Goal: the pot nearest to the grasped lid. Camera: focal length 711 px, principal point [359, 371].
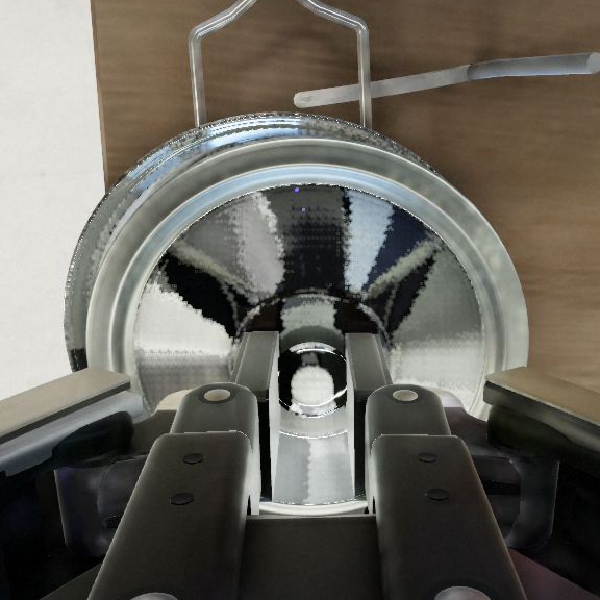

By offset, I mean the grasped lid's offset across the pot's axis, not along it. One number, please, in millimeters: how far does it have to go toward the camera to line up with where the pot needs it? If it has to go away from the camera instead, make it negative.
+4 mm
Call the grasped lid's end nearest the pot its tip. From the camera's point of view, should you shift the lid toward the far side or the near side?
The near side
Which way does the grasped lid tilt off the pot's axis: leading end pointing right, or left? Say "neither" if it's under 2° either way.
neither
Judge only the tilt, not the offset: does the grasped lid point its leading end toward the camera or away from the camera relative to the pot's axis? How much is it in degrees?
Toward, 1°
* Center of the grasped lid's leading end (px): [312, 360]
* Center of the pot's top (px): [289, 344]
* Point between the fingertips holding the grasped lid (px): [312, 373]
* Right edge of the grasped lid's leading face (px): [492, 365]
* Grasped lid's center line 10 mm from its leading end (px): [312, 379]
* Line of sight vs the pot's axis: 22°
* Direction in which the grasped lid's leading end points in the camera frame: [-0.06, -0.42, 0.90]
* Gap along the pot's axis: 1 mm
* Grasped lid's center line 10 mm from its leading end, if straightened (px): [312, 378]
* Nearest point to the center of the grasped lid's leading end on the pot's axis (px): [289, 345]
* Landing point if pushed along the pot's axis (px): [312, 358]
